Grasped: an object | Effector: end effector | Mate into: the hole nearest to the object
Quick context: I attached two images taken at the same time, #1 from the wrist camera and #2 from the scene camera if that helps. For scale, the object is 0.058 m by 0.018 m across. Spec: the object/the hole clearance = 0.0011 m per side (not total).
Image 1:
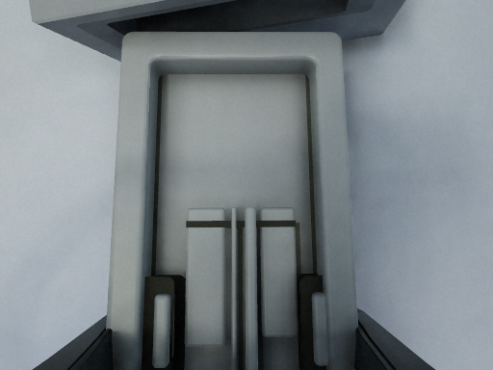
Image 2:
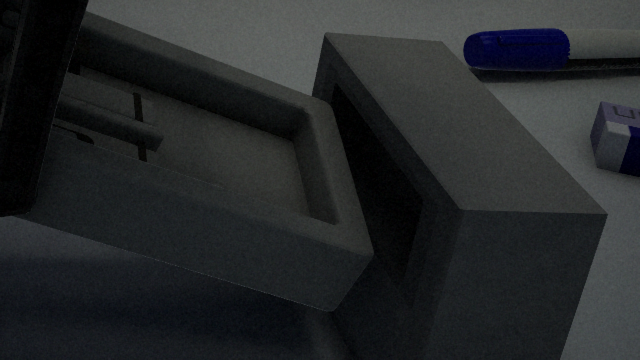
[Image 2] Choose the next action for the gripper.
Swing the object's back end 16° down in the image and 5° away from the camera, pivoting on its leading end. Twist it 11° counterclockwise, as seen from its back end. Move the object 6.6 mm up in the image and 5.4 mm toward the camera. Then slide it straight in.
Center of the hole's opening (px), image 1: (231, 17)
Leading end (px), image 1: (233, 48)
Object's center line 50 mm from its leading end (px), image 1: (233, 223)
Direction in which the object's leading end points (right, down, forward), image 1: [-0.01, -0.98, 0.17]
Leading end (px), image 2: (334, 203)
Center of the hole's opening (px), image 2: (366, 175)
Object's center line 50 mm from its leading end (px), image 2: (136, 135)
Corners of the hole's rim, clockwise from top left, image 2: (335, 81), (424, 200), (402, 284), (319, 154)
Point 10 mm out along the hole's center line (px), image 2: (325, 174)
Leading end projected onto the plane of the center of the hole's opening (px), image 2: (356, 203)
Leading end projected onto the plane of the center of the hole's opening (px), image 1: (231, 28)

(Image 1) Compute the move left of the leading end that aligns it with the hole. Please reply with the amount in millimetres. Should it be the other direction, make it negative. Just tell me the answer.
-0.3
